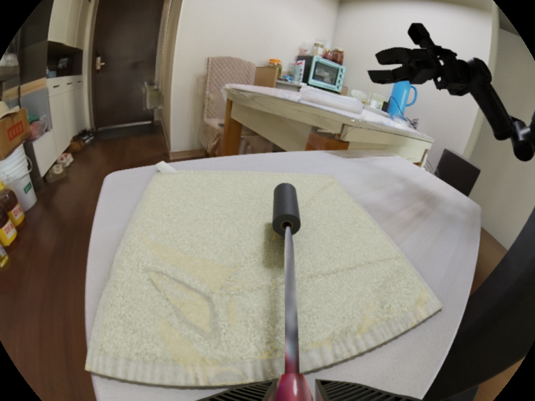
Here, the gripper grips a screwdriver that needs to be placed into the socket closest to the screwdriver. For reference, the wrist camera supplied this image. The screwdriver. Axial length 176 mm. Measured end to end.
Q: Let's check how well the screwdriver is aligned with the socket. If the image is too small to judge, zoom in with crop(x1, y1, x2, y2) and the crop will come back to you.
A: crop(260, 170, 360, 270)
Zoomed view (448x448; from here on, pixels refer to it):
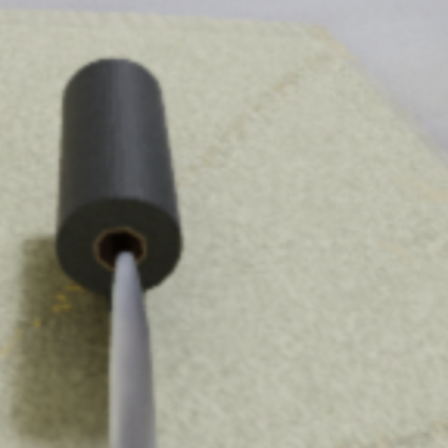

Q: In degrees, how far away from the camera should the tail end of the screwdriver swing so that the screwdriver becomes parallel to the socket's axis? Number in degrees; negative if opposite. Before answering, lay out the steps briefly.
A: If it were straight, the screwdriver would be seen about 39° from end-on
It's seen about 39° from end-on
Its tail end leans 39 - 39 = 0°
So: 0

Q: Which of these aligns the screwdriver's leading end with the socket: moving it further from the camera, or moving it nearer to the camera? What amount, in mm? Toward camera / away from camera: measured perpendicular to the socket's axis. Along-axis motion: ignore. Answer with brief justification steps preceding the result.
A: Leading end at (125, 257), socket at (119, 249)
Gap along the axis ≈ 7.3 mm
Pushed straight in, it lands at (124, 229)
Its miss has a component of 19.9 px nearer to the camera
Scale that way ≈ 4.79 px/mm
Offset = 19.9 / 4.79 = 4.2 mm
So: further, 4.2 mm
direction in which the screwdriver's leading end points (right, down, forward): [0.06, -0.53, 0.85]
